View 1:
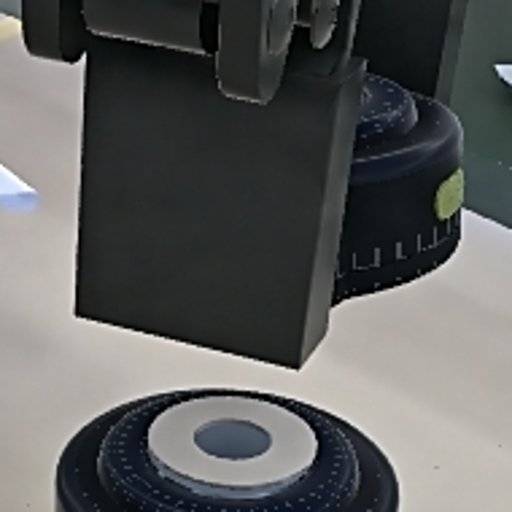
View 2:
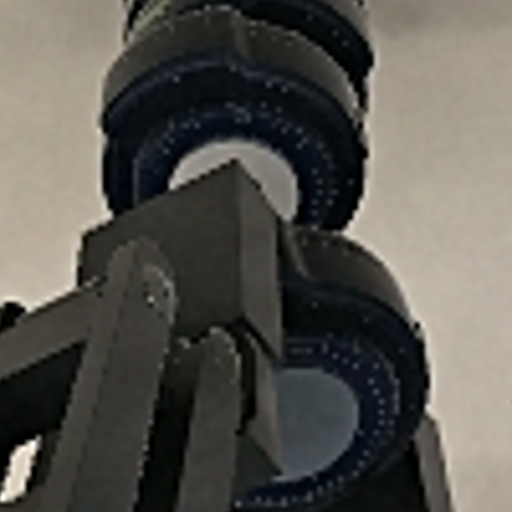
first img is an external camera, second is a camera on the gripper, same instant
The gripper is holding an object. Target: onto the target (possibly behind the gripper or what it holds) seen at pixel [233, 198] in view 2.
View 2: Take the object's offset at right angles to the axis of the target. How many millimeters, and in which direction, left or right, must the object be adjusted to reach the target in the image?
2.7 mm, left
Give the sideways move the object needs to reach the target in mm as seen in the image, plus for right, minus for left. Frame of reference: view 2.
-2.7 mm
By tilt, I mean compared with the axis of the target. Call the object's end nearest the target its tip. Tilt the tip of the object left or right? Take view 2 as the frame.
Right
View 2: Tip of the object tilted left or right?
Left
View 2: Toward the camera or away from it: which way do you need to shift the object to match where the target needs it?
Toward
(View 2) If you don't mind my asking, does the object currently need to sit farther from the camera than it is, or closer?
closer
